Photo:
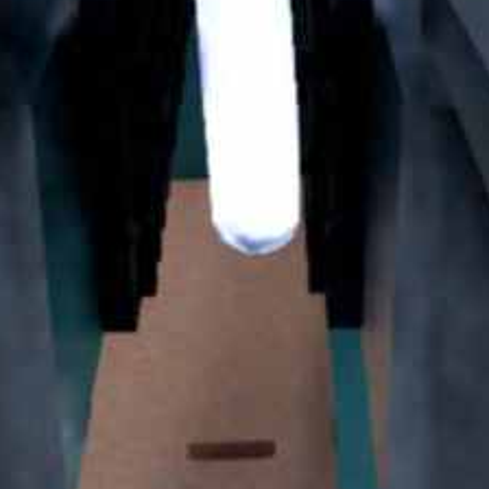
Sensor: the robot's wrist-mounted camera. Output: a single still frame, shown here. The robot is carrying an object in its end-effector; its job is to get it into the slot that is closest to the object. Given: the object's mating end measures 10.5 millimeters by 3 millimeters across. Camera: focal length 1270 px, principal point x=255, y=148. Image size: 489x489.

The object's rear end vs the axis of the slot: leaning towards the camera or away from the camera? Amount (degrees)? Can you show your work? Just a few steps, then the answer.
If it were straight, the object would be seen about 64° from end-on
It's seen about 54° from end-on
Its rear end leans 64 - 54 = 10° towards the camera, so its leading end points away from the camera
Final answer: towards, 10°
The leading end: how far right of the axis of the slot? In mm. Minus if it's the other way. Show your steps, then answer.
Leading end at x=257, y=247, slot at x=231, y=450
Gap along the axis ≈ 27.5 mm
Pushed straight in, it lands at x=267, y=438
Its miss has a component of 36.7 px right
Scale that way ≈ 7.76 px/mm
Offset = 36.7 / 7.76 = 4.7 mm
Final answer: 4.7
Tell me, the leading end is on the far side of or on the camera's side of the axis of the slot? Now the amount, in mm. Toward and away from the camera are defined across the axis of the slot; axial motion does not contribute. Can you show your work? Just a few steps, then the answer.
Leading end at x=257, y=247, slot at x=231, y=450
Gap along the axis ≈ 27.5 mm
Pushed straight in, it lands at x=267, y=438
Its miss has a component of 9.8 px away from the camera
Scale that way ≈ 4.56 px/mm
Offset = 9.8 / 4.56 = 2.1 mm
Final answer: far side, 2.1 mm
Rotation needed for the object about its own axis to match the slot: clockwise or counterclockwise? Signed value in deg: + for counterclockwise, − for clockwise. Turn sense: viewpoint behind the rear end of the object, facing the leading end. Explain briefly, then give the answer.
Across its leading end, its midline runs from x=226, y=248 to x=288, y=246
Matched to the slot, that would run from x=226, y=248 to x=288, y=247
So it's rolled about 1° counterclockwise
Final answer: -1
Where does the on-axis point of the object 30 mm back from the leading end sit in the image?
x=246, y=24
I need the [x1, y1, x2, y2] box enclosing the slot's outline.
[187, 440, 275, 460]
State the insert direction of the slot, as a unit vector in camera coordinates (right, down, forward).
[0.05, 0.93, 0.37]
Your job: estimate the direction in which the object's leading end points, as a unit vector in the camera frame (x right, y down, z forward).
[0.04, 0.86, 0.52]
